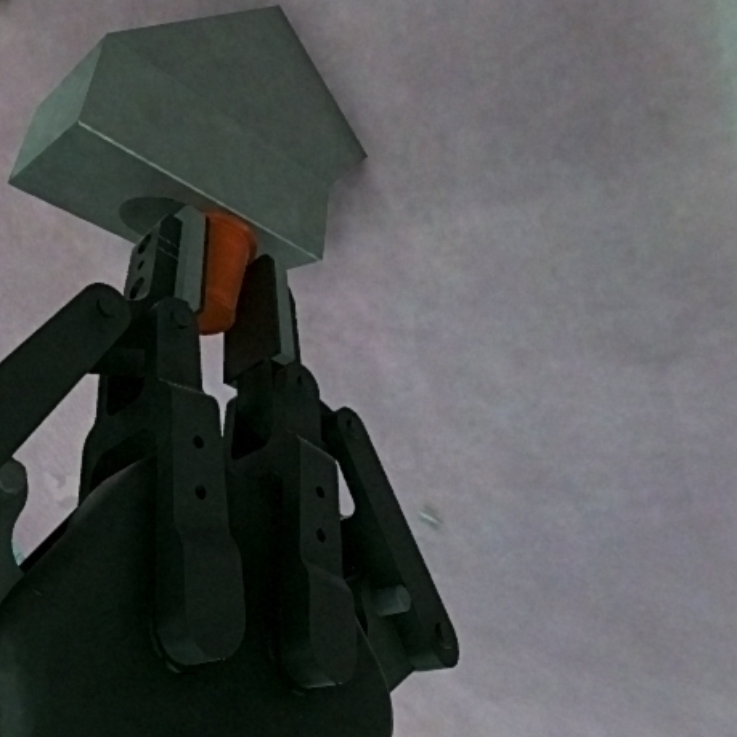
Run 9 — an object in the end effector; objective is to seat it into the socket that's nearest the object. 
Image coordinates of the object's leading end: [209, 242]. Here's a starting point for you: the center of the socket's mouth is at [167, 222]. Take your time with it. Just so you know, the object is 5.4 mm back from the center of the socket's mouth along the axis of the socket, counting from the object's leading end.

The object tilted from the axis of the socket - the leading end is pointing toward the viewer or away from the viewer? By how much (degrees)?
15 degrees away
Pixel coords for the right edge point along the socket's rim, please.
[215, 233]
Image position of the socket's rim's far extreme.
[164, 242]
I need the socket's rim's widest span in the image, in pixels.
99
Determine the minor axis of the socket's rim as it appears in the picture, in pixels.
44
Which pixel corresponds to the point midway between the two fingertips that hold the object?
[217, 266]
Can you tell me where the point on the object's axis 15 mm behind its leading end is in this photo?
[203, 279]
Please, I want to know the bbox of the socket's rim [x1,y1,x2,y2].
[118, 196, 215, 245]
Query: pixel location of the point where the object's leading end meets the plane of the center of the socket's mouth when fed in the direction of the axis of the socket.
[212, 227]
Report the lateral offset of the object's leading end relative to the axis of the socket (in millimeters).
15.3
